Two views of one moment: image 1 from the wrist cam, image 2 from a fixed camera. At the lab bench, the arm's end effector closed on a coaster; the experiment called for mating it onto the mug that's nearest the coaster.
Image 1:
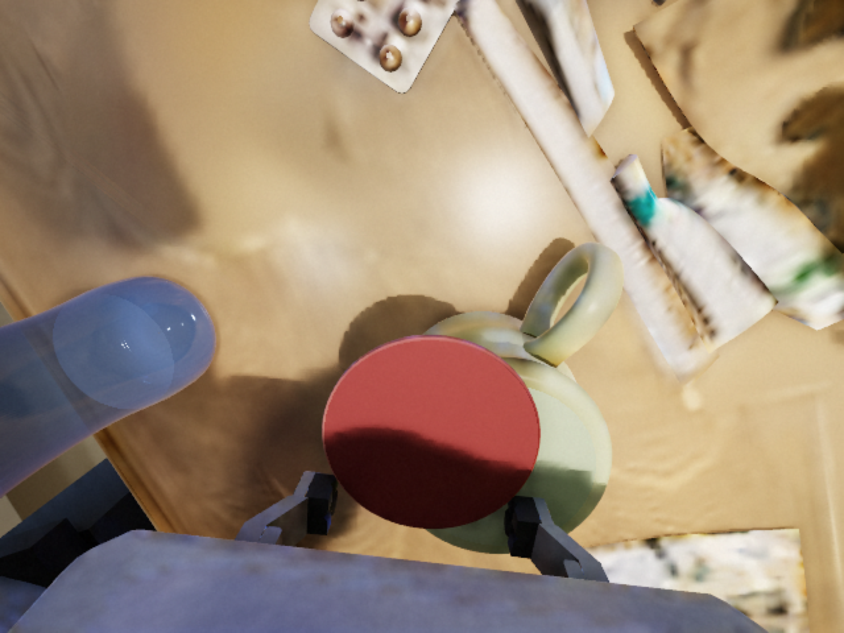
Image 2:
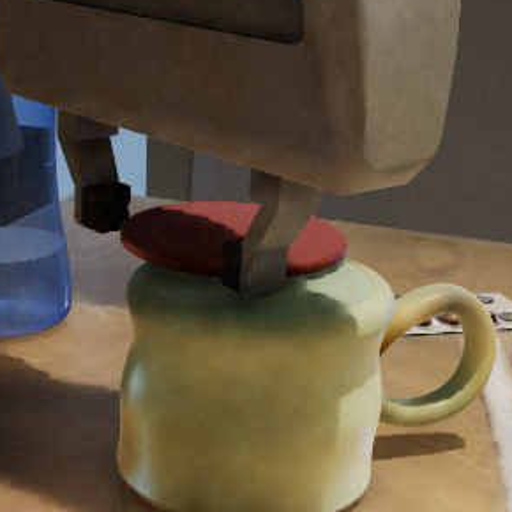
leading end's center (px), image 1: (430, 435)
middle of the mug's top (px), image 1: (499, 470)
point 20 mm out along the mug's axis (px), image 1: (506, 504)
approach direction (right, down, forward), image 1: [0.05, -0.27, 0.96]
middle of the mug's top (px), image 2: (260, 277)
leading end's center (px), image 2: (232, 241)
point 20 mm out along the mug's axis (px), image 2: (264, 224)
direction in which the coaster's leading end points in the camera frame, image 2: [-0.02, 0.87, 0.50]
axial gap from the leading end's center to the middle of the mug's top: 3 mm
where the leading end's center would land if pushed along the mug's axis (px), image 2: (231, 249)
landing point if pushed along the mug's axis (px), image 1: (430, 431)
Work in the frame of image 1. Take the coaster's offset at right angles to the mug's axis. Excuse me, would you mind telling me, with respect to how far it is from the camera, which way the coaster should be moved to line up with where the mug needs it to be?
Farther from the camera
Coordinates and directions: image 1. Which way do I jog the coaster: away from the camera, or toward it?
away
